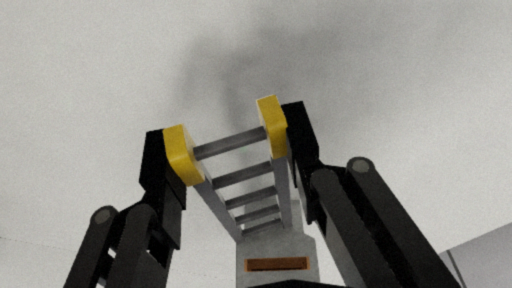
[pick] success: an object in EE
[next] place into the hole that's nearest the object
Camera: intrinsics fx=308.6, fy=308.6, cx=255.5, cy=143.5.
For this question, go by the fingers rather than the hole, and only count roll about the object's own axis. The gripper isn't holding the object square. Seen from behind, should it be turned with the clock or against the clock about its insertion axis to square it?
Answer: It should be turned with the clock.
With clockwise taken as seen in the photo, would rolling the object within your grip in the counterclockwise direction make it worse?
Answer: Yes
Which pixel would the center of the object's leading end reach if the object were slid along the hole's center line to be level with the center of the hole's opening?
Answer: [265, 235]
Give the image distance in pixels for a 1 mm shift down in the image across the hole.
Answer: 1.7
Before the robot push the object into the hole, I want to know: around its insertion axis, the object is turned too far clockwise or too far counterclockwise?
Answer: Too far counterclockwise
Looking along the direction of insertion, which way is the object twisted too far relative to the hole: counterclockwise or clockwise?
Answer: counterclockwise
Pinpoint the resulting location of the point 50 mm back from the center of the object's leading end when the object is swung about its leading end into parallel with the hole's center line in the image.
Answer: [261, 207]
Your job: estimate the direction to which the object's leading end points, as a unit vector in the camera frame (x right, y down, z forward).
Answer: [0.12, 0.51, 0.85]
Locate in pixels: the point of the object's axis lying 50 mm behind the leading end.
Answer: [254, 206]
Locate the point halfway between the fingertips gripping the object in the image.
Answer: [230, 138]
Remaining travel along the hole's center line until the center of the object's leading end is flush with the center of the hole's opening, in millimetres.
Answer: Can't tell exactly from nearly end-on: probably 0 to 12 mm. A side view would help.
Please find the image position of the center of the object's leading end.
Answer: [264, 233]
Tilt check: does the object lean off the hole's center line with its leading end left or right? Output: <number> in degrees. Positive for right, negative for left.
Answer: +4
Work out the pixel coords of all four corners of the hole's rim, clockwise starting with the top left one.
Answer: [246, 259], [306, 257], [307, 269], [247, 271]
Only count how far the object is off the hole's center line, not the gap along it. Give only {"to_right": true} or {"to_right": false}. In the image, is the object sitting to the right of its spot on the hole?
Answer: {"to_right": false}
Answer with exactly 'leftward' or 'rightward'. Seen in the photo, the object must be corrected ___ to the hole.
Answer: rightward
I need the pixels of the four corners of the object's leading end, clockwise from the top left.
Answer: [239, 239], [288, 223], [290, 227], [240, 244]
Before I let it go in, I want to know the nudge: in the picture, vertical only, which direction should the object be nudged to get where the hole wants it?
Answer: Down
